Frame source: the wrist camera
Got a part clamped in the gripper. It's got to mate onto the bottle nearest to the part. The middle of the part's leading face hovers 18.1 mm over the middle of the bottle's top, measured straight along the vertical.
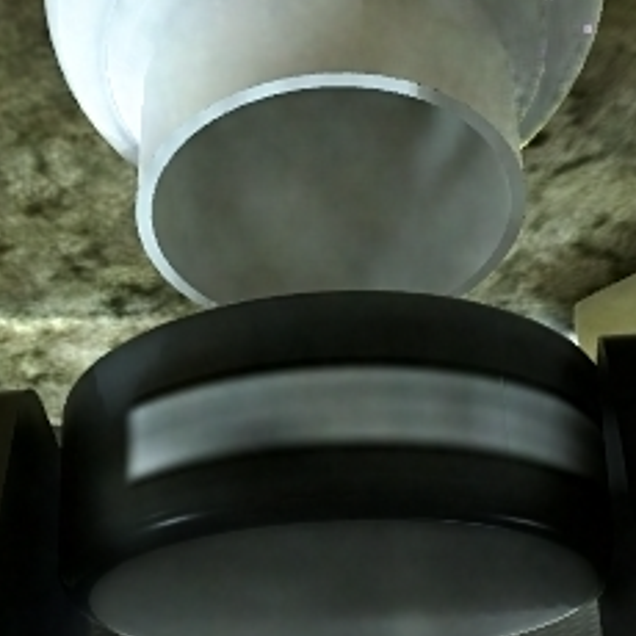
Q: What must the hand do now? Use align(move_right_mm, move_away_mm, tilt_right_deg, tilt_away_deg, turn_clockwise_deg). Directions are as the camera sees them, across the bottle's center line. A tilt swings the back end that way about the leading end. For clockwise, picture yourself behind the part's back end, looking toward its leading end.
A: align(0.5, -1.6, -1, -7, 0)

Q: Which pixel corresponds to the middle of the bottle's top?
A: (330, 222)

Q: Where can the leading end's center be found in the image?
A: (330, 421)

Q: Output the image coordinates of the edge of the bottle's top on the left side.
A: (136, 231)

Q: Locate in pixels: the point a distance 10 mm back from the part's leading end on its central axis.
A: (336, 546)

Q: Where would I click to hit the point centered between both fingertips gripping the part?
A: (328, 442)

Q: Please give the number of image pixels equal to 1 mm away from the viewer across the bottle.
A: 8.1

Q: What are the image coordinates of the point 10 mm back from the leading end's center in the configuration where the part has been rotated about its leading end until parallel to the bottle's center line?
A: (334, 539)

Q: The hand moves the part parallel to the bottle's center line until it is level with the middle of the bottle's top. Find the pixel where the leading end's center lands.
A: (324, 234)
